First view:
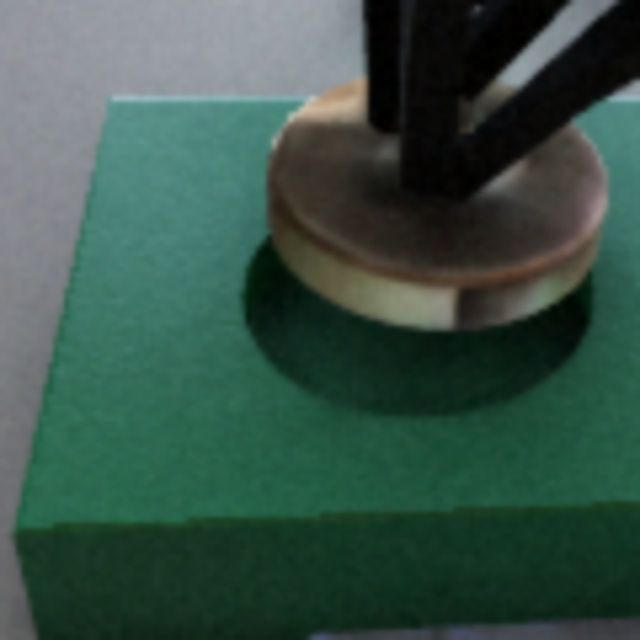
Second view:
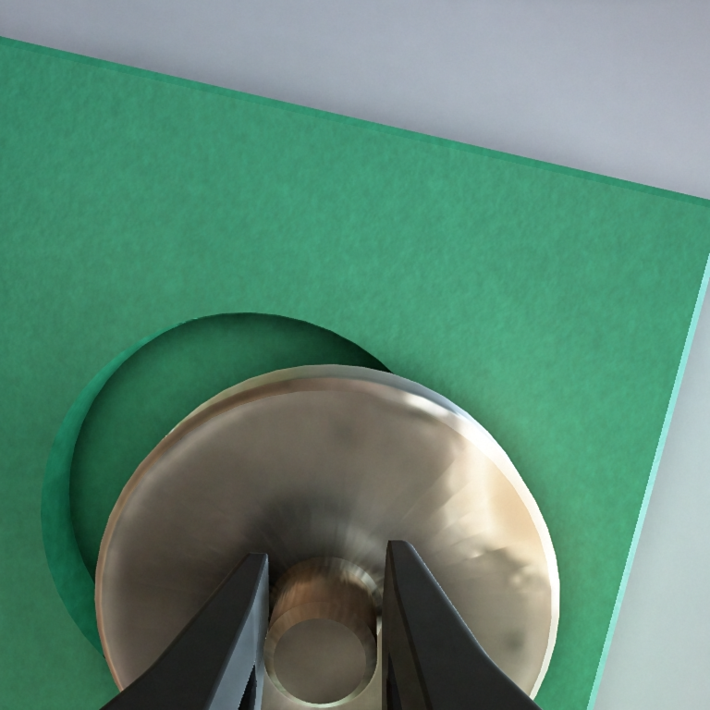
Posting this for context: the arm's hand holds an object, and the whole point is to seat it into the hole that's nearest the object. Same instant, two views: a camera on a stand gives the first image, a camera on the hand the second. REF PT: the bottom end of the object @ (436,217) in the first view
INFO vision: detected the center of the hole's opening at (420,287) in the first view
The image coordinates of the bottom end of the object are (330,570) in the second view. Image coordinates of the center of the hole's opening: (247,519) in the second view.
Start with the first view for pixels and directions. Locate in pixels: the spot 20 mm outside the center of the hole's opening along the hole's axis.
(421,212)
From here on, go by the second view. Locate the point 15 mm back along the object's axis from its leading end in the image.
(325,614)
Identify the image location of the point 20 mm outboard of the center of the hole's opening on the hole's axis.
(227,562)
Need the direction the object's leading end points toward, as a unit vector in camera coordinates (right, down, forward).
[0.02, -0.16, 0.99]
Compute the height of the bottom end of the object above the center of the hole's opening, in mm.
5.3 mm
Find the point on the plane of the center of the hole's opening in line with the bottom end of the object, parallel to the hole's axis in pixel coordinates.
(331,558)
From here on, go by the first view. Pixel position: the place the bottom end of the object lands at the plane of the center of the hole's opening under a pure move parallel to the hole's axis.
(436,236)
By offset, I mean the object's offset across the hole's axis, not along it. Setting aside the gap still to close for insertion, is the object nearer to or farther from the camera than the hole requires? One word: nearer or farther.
farther
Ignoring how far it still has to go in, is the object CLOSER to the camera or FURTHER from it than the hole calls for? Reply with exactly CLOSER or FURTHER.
FURTHER
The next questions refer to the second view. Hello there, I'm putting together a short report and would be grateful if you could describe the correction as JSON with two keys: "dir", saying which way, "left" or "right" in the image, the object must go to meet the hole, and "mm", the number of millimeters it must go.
{"dir": "left", "mm": 15.6}
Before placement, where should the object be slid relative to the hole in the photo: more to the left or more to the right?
It should be slid more to the left.
